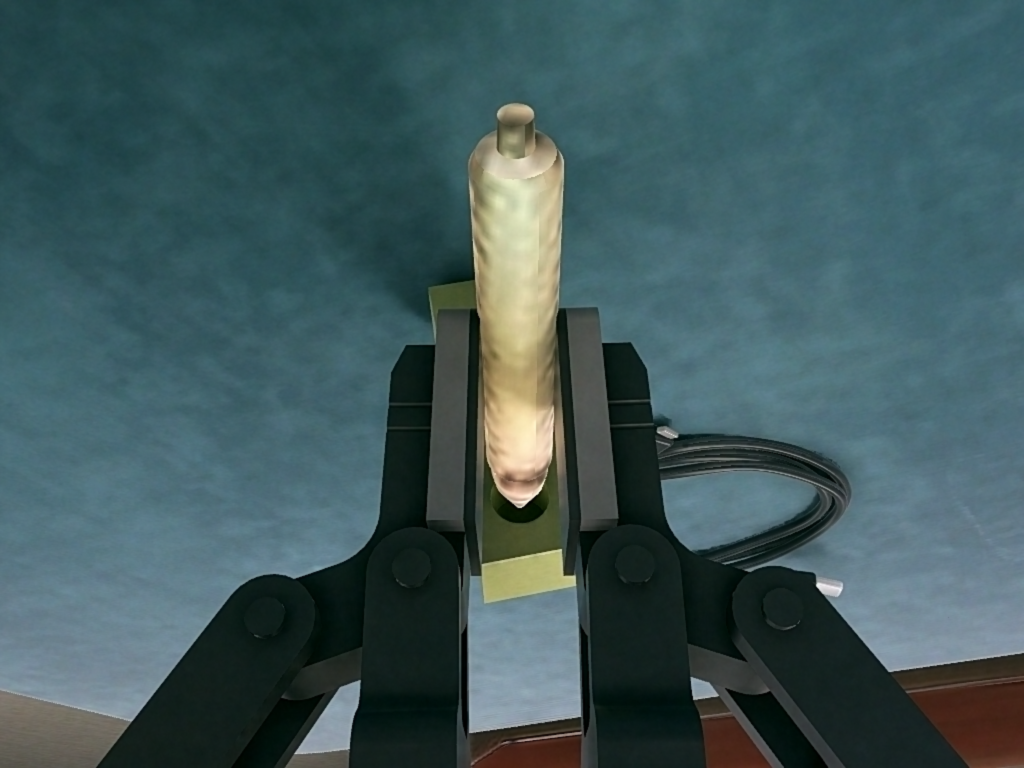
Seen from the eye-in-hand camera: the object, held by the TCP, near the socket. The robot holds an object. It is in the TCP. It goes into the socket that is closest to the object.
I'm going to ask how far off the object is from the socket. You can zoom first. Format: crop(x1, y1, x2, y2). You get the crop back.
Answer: crop(410, 360, 630, 580)
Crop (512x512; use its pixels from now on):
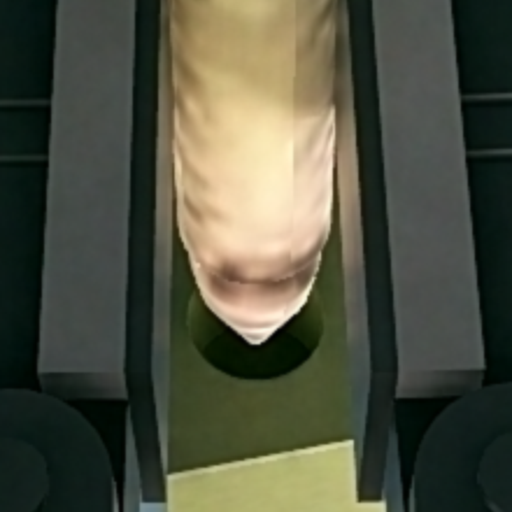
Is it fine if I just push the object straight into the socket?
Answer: Not yet. Tilt the object's rear end 5° nearer to the camera, pivoting on its leading end. Move the object 3.8 mm further from the camera. Then slide it straight in.
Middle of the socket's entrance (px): (256, 316)
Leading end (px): (255, 336)
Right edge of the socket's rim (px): (325, 317)
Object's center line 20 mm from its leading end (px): (254, 214)
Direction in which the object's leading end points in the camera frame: [0.01, 0.60, 0.80]
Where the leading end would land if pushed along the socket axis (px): (255, 354)
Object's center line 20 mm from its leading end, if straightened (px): (256, 232)
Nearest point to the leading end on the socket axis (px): (256, 298)
